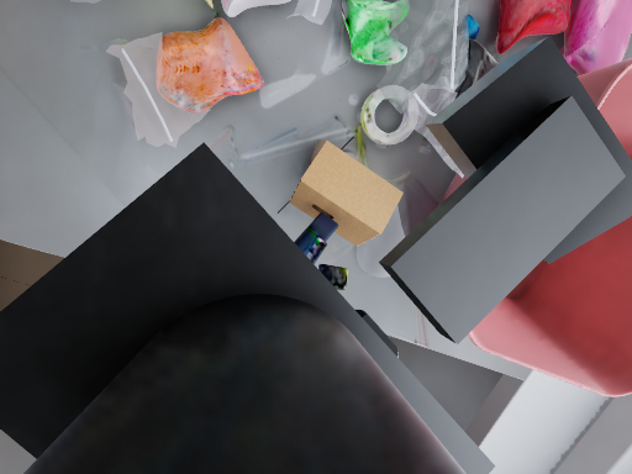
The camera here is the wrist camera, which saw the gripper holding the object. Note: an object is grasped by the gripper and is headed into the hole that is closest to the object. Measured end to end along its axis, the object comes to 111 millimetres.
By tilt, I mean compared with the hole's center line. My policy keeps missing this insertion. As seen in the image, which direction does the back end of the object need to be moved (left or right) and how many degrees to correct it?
Right, 9 degrees
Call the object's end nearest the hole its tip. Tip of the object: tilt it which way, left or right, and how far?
9° to the left
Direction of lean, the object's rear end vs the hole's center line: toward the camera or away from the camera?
Toward
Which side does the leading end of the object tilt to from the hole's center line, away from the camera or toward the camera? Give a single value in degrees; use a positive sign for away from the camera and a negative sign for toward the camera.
+10
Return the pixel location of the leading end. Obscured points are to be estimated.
(330, 219)
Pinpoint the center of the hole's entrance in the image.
(322, 212)
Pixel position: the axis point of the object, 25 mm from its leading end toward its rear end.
(305, 246)
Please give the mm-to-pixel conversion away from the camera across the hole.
0.6
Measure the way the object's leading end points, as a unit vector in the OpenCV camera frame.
[0.59, -0.66, 0.47]
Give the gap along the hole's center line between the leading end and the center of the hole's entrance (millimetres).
2.5 mm
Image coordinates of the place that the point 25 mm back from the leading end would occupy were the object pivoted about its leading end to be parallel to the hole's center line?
(309, 253)
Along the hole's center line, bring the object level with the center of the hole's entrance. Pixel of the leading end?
(331, 216)
